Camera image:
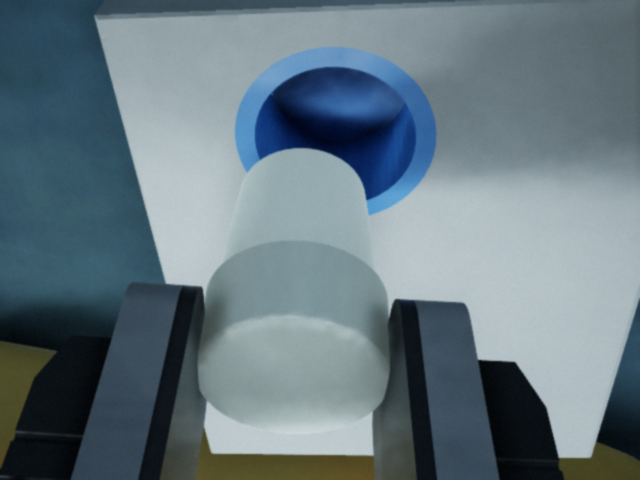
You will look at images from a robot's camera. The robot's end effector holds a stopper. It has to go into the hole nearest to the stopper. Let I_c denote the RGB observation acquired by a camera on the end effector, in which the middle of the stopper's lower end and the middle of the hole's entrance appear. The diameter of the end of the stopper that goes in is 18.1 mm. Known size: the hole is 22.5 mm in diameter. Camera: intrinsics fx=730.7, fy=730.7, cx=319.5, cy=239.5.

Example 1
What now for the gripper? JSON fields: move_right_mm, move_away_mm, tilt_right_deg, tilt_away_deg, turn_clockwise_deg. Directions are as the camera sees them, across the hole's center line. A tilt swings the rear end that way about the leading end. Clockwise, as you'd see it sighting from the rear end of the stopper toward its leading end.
{"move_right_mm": 3.6, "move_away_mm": -3.0, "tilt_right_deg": -2, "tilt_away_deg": -4, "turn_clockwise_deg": 0}
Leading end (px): (302, 195)
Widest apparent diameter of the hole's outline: 161 px
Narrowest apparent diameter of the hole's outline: 138 px
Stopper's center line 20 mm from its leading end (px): (296, 310)
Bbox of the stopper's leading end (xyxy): [240, 144, 365, 240]
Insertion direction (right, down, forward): [0.05, -0.64, 0.77]
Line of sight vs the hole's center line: 32°
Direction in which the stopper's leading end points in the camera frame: [0.02, -0.69, 0.72]
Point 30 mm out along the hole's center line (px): (324, 289)
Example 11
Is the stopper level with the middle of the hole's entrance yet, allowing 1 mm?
No
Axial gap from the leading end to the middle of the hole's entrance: 0.0093 m
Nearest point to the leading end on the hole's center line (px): (332, 179)
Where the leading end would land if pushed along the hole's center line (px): (307, 156)
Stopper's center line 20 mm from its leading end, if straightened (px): (290, 301)
